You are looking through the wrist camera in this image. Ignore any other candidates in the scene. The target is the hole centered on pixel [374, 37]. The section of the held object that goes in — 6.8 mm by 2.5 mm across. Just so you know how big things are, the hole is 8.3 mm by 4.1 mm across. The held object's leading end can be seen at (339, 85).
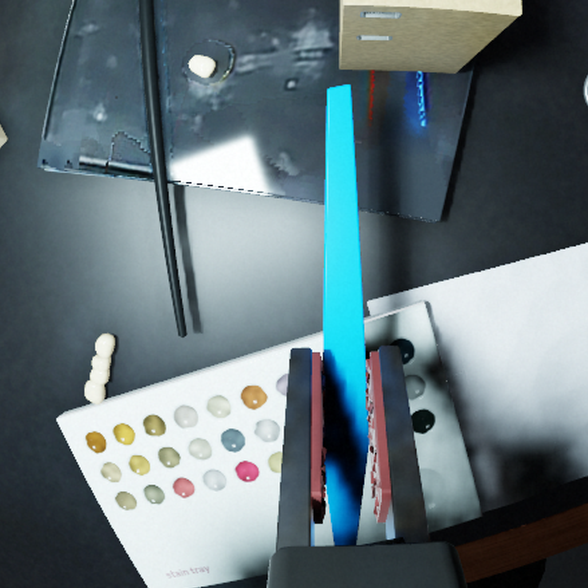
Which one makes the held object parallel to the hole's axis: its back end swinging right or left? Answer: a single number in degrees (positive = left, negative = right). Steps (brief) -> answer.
Leading end at (339, 85)
50 mm back along its center line: (342, 279)
If it were straight, that would be at (338, 279)
The difference has a component of 4.1 px right
At about 3.89 px/mm, that's 4.1 / 3.89 = 1.1 mm
Its back end leans asin(1.1 / 50) = 1° that way, so its leading end points left
=> 1

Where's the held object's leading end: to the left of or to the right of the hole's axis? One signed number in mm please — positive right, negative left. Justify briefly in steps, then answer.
Leading end at (339, 85), hole at (374, 37)
Gap along the axis ≈ 13.3 mm
Pushed straight in, it lands at (339, 35)
Its miss has a component of 35.3 px left
Scale that way ≈ 3.92 px/mm
Offset = 35.3 / 3.92 = 9.0 mm
=> -9.0

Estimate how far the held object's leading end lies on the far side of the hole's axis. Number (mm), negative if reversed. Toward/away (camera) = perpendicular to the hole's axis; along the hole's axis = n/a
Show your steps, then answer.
Leading end at (339, 85), hole at (374, 37)
Gap along the axis ≈ 13.3 mm
Pushed straight in, it lands at (339, 35)
Its miss has a component of 2.0 px to the near side
Scale that way ≈ 1.02 px/mm
Offset = 2.0 / 1.02 = 2.0 mm
=> -2.0
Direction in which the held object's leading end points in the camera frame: [-0.02, -0.98, -0.22]
